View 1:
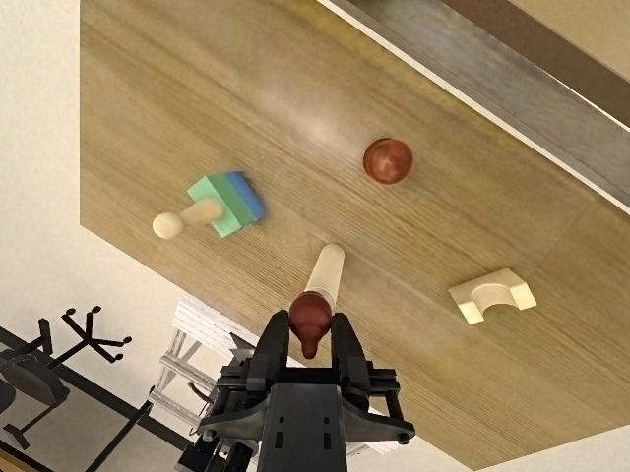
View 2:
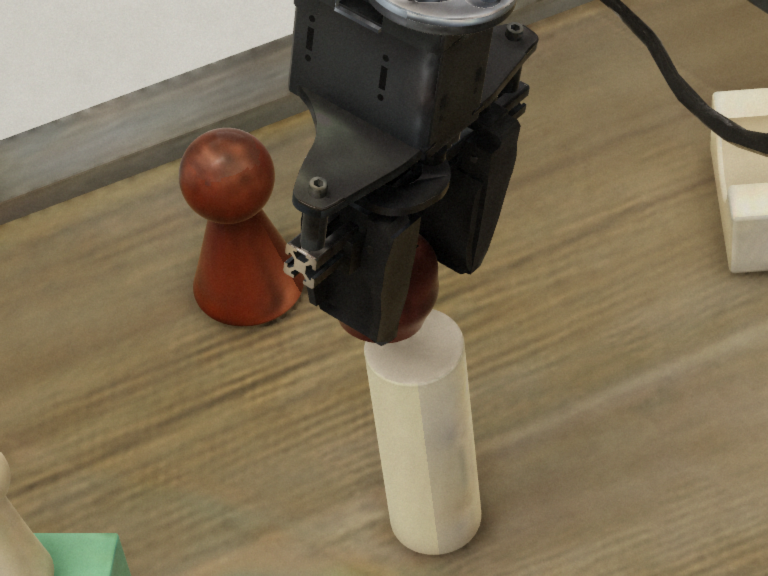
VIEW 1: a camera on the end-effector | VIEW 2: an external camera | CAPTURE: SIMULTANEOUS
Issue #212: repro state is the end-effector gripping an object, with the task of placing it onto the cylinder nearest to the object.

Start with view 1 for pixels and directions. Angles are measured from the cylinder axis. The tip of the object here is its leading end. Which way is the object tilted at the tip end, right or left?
Left
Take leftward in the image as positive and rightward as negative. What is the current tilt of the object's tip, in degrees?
12°
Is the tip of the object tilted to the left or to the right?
The tip is tilted to the left.
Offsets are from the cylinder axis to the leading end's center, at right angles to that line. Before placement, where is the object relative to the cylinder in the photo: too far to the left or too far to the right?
It's too far to the left.
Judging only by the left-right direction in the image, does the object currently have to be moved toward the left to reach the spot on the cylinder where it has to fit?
No
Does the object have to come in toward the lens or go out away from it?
out
